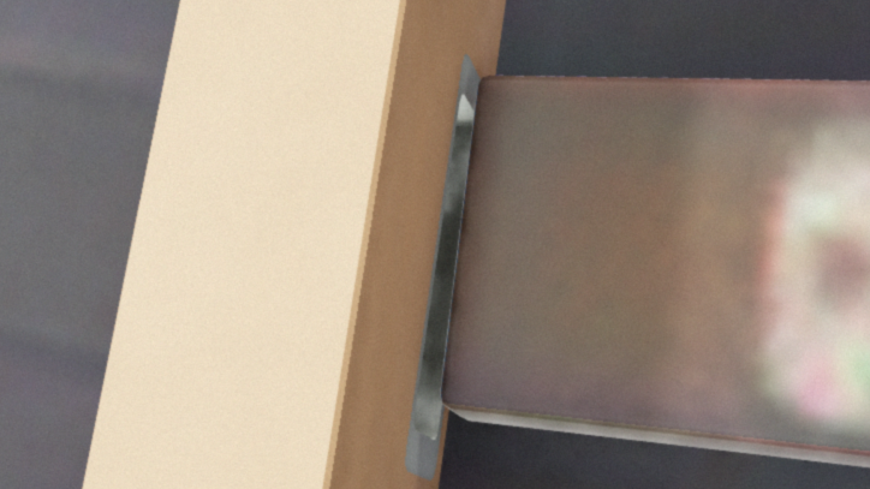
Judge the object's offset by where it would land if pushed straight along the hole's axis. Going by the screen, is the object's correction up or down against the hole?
The correction is down on the screen.

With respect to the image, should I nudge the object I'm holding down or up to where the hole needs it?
down

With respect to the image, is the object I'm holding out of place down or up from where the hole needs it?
up
